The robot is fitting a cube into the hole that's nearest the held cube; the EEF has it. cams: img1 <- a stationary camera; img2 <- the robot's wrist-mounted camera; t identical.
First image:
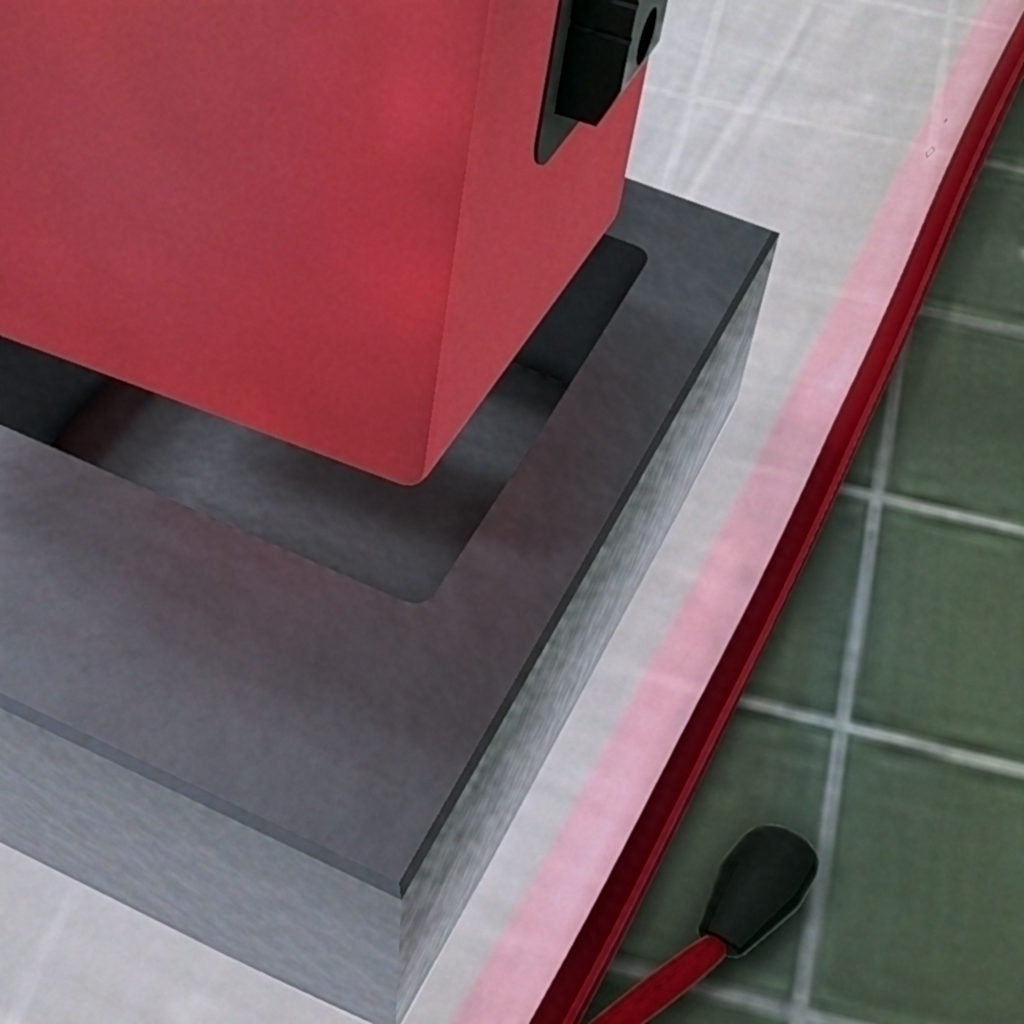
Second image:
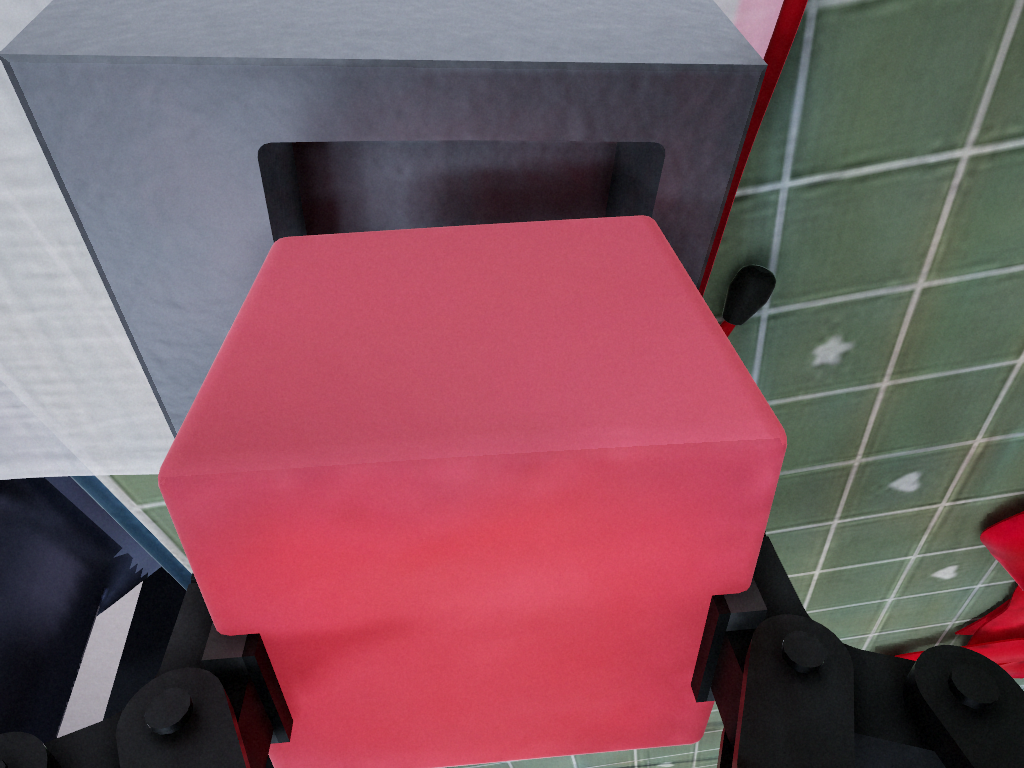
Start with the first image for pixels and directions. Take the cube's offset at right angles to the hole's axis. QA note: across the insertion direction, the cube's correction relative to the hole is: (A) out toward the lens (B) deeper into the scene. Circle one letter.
B
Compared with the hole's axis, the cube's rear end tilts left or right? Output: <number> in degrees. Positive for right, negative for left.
5
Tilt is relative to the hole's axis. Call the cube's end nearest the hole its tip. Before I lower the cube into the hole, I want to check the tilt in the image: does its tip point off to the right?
No
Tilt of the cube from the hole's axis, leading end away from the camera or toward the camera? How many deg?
Toward, 9°
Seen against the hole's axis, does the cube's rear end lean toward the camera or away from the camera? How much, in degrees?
Away, 9°
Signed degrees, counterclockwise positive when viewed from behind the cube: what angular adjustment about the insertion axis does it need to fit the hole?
-3
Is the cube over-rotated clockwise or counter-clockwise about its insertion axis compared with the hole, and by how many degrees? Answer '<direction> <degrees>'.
counter-clockwise 3
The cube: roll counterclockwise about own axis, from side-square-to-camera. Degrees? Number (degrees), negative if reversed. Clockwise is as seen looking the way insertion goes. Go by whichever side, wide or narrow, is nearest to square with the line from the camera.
-26
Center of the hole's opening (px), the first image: (305, 315)
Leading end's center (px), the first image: (282, 259)
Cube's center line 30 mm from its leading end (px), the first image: (293, 54)
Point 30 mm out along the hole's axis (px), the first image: (300, 151)
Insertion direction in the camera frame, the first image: [-0.07, 0.62, 0.78]
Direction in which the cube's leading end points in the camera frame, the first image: [-0.13, 0.74, 0.66]
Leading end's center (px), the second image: (471, 373)
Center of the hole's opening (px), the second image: (464, 299)
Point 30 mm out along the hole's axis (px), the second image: (471, 397)
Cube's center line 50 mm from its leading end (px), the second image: (484, 554)
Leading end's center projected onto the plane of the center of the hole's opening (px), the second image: (467, 321)
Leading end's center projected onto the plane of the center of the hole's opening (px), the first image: (286, 346)
